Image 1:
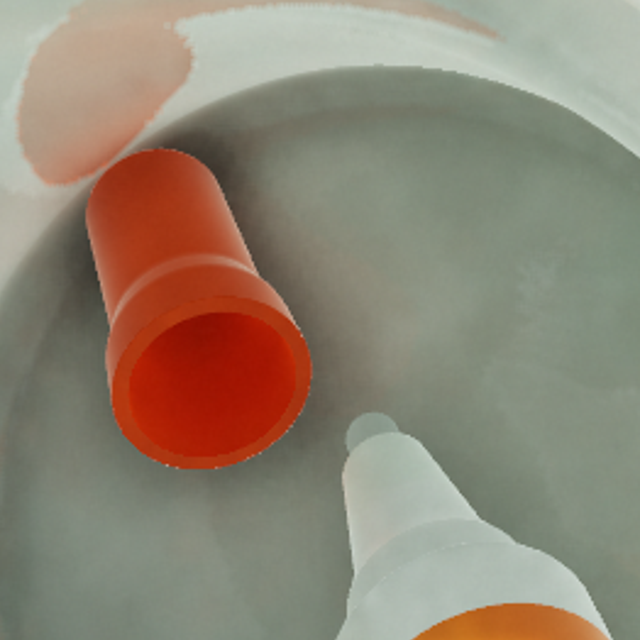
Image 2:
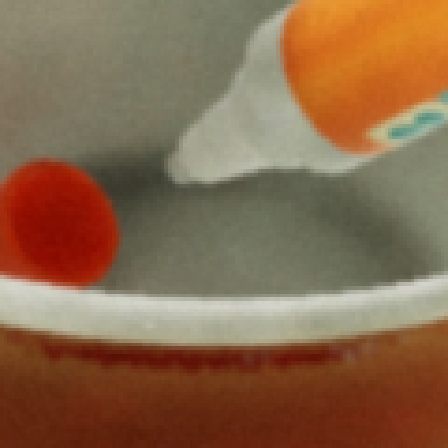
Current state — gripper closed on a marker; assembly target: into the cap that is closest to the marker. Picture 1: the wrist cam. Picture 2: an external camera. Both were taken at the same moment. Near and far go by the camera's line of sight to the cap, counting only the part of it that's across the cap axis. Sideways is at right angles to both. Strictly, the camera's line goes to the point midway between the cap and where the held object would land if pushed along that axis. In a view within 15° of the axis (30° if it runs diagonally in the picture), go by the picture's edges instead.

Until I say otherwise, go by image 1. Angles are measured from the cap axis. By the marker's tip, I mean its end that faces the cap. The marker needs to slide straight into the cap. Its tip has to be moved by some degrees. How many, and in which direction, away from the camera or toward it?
3 degrees, toward the camera.

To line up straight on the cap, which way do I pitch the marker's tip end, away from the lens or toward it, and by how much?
Toward the lens, 3°

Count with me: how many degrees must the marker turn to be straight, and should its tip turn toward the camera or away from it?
3 degrees, toward the camera.

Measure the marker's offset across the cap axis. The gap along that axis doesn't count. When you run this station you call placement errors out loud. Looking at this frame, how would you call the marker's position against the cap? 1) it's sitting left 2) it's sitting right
2
